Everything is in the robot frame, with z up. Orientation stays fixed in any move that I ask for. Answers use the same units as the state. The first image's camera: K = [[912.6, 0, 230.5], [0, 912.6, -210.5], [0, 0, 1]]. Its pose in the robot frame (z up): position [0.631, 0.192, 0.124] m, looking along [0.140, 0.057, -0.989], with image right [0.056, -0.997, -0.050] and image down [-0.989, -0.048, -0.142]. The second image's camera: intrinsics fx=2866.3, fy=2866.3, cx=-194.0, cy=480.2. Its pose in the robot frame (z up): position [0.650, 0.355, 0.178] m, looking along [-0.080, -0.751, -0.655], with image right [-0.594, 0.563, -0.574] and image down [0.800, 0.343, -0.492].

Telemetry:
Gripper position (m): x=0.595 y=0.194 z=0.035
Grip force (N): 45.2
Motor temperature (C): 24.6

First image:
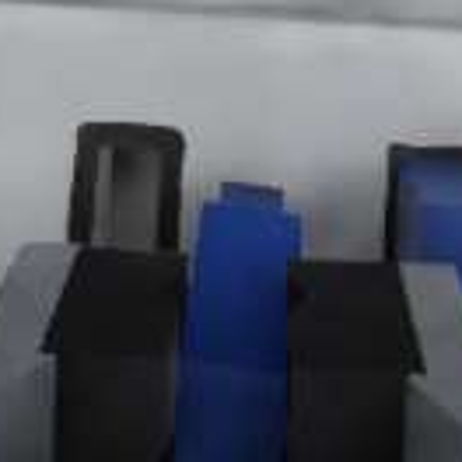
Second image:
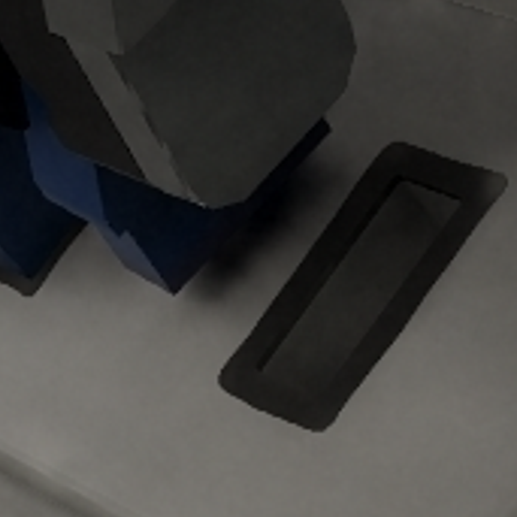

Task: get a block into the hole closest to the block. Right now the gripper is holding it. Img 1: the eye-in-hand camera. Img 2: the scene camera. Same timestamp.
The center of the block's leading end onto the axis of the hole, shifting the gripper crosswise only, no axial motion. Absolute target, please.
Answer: x=0.596 y=0.207 z=0.035
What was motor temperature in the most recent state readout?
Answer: 24.6 C
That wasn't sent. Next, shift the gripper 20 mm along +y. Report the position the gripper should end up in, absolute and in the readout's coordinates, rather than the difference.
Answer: x=0.595 y=0.214 z=0.035
